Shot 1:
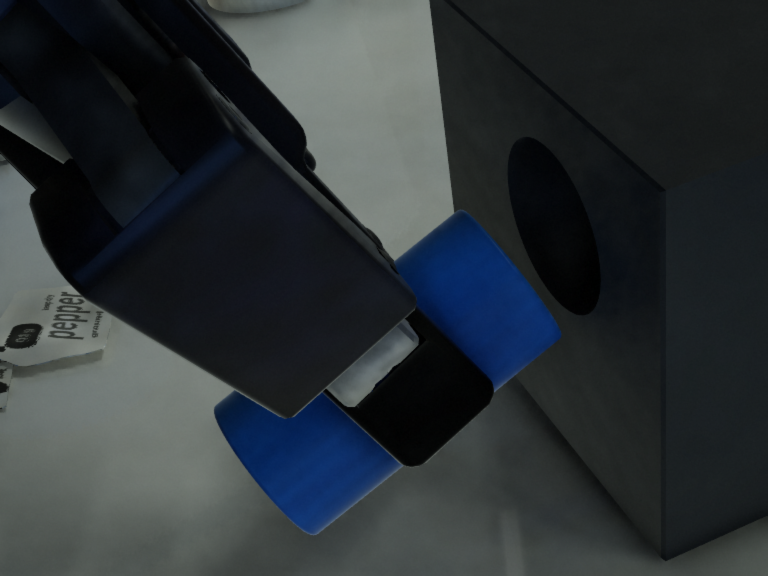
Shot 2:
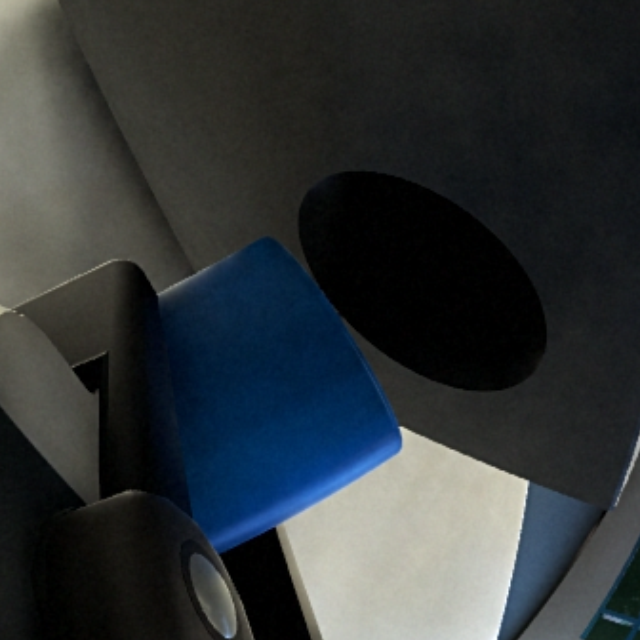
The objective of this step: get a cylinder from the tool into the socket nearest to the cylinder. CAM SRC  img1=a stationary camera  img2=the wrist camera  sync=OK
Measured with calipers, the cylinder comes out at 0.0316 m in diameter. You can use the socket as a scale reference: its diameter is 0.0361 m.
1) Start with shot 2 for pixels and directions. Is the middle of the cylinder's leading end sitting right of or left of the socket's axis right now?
left
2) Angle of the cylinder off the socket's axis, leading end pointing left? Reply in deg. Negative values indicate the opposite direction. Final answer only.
-17
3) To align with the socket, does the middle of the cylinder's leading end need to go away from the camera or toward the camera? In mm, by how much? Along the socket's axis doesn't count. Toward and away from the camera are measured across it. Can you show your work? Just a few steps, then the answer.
Shot 2: leading end at [333, 343], socket at [411, 294]
Shot 1: leading end at [512, 271], socket at [551, 227]
Let g be the gap along the axis, d the offset away from shot 2's camera, and s the offset to the right in shot 2
s ≈ -3.5 mm
In shot 2 it looks 10.6 mm out along the axis: 0.84 g + 0.54 d + 0.02 s = 10.6
In shot 1 it looks 5.2 mm across the axis (down is positive): 0.98 d - 0.22 s = 5.2
Solving: g = 9.8 mm, d = 4.5 mm
So: toward, 4.5 mm
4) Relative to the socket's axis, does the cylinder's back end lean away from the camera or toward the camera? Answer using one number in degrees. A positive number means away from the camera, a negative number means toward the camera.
15
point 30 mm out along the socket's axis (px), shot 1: [408, 280]
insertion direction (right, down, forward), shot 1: [0.91, -0.34, 0.24]
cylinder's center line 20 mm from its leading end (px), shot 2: [190, 424]
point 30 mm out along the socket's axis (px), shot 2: [243, 482]
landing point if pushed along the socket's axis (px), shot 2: [378, 291]
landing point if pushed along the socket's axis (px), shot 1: [557, 254]
